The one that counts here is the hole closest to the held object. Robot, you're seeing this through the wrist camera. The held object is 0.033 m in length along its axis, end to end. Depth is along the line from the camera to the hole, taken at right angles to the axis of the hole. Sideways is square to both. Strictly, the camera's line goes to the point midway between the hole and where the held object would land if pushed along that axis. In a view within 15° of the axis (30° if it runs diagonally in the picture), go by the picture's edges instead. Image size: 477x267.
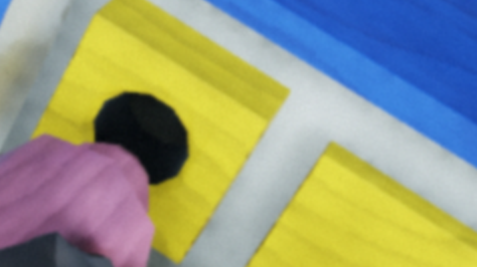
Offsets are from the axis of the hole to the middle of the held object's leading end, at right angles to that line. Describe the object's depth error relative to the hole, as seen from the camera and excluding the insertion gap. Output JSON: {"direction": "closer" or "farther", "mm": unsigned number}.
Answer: {"direction": "closer", "mm": 5}
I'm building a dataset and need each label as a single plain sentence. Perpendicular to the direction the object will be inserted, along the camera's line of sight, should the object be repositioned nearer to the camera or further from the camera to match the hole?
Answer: It should be repositioned further from the camera.
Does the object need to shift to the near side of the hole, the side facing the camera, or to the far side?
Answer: far
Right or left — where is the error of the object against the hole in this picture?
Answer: Right
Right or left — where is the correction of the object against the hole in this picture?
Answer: Left
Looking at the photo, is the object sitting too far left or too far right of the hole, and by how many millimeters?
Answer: Too far right, 1 mm
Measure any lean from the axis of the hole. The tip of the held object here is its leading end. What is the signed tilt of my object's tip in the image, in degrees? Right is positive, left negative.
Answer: 3°
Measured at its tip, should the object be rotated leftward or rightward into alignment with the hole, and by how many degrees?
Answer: Leftward, 3°
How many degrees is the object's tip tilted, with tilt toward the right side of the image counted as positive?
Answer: 3°
